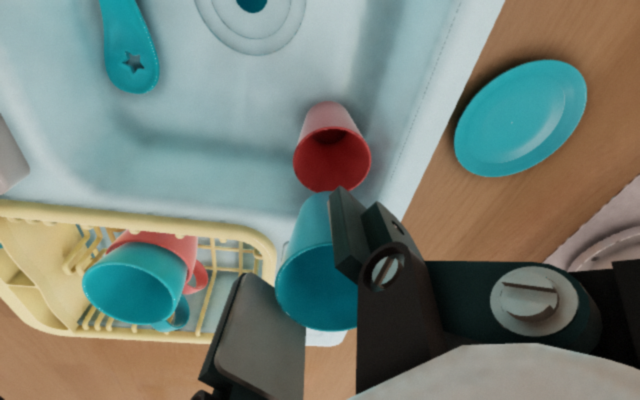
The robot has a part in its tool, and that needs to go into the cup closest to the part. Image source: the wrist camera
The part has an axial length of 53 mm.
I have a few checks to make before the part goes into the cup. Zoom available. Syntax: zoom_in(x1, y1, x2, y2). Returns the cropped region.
zoom_in(180, 20, 530, 370)
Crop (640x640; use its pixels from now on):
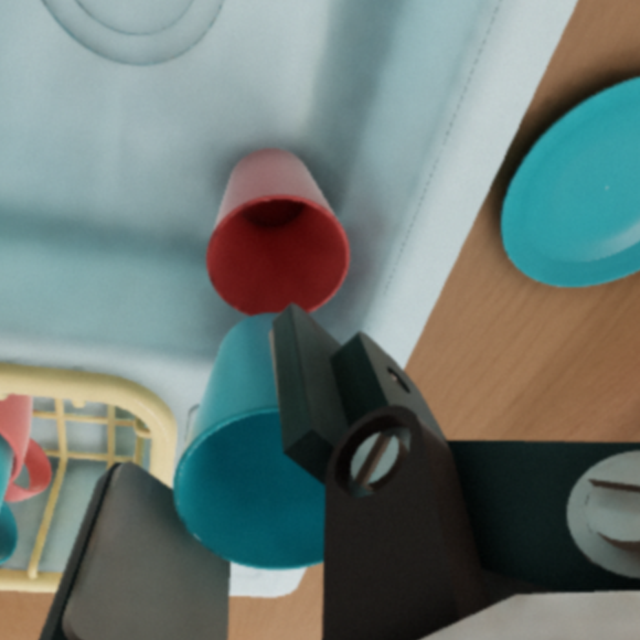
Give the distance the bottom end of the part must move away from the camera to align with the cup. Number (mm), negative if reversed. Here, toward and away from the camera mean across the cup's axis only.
-21.4
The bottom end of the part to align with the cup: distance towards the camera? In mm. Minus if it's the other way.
21.4
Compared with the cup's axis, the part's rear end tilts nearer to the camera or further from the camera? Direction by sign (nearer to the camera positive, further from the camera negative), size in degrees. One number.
12.5
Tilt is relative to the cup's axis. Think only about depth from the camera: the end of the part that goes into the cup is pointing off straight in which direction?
Away from the camera
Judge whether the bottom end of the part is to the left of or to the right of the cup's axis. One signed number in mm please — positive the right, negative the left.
-4.4
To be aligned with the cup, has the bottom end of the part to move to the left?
no
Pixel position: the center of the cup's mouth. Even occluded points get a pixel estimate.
(278, 263)
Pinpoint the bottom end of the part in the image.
(271, 361)
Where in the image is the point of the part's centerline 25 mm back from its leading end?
(274, 411)
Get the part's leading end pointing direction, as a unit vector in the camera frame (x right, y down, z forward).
[0.00, -0.43, 0.90]
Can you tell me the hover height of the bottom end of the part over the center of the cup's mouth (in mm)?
18.2 mm
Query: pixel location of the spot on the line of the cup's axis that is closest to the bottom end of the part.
(282, 299)
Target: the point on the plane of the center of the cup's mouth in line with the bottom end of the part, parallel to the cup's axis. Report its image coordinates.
(268, 322)
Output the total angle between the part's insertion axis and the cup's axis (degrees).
12.5 deg
